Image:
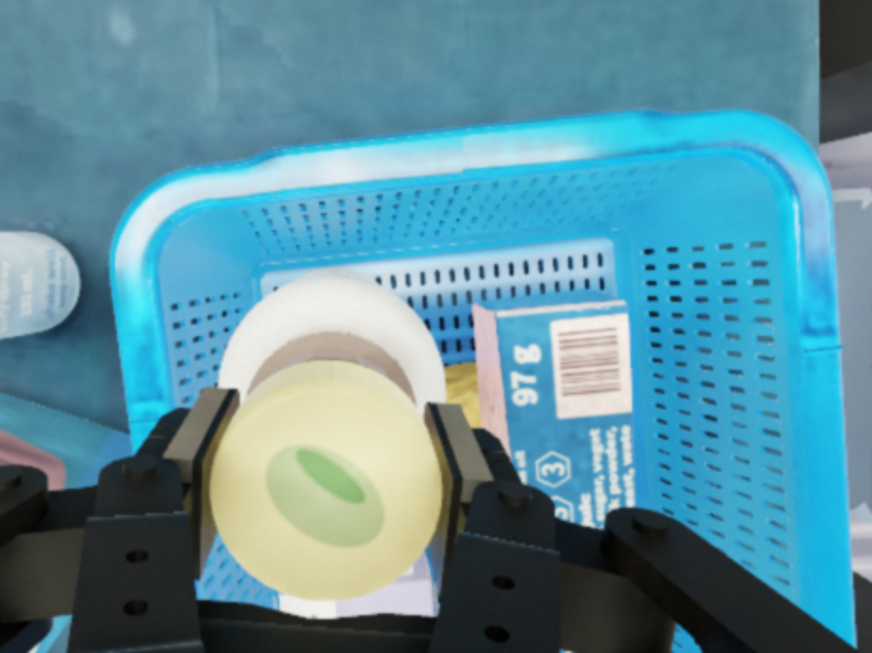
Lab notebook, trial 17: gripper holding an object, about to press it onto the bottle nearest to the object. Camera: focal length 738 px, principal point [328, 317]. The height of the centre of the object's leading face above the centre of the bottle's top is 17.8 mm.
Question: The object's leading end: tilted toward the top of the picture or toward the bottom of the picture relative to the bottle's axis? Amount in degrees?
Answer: Up, 5.0 degrees
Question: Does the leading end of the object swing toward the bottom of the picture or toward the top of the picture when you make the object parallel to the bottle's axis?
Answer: Down
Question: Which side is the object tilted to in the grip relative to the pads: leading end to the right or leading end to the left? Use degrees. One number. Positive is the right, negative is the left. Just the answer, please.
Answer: -0.1
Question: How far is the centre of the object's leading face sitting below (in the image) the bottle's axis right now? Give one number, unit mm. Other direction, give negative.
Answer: 0.6
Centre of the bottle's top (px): [330, 434]
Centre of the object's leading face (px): [327, 459]
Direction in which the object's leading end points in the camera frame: [0.02, -0.17, 0.99]
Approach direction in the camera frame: [0.01, -0.08, 1.00]
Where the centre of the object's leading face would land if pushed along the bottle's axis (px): [329, 436]
